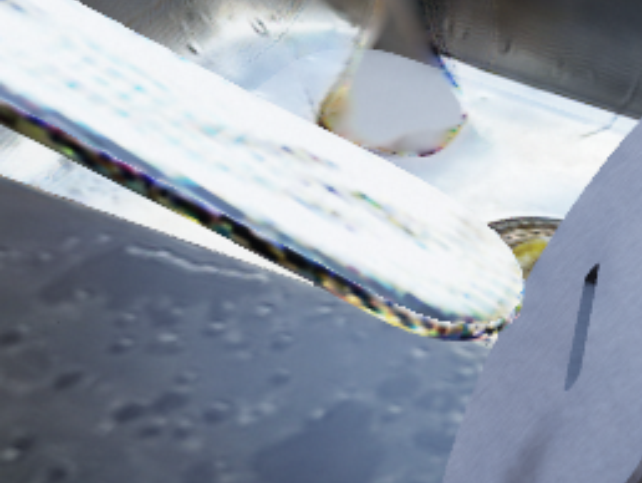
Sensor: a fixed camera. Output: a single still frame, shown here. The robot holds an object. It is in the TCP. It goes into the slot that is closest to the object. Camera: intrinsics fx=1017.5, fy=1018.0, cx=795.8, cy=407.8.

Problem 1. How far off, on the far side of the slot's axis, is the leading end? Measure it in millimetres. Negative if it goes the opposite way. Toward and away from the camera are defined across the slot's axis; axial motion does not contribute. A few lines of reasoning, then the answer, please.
Leading end at (521, 309), slot at (582, 324)
Gap along the axis ≈ 7.8 mm
Pushed straight in, it lands at (586, 343)
Its miss has a component of 12.6 px towards the camera
Scale that way ≈ 2.72 px/mm
Offset = 12.6 / 2.72 = 4.6 mm
Answer: -4.6

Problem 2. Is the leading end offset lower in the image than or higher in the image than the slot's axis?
Lower

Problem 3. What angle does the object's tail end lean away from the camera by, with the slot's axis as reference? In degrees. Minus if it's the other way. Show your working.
If it were straight, the object would be seen about 77° from end-on
It's seen about 82° from end-on
Its tail end leans 82 - 77 = 5° away from the camera, so its leading end points towards the camera
Answer: 5

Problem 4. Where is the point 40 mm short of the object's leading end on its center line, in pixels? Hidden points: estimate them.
(105, 91)

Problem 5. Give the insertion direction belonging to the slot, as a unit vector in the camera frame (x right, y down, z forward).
[0.76, 0.42, 0.49]

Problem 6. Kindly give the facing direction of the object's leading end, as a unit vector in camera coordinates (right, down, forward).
[0.80, 0.44, 0.41]

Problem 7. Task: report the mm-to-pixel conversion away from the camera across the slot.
2.6

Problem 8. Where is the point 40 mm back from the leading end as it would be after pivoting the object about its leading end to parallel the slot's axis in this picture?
(97, 87)
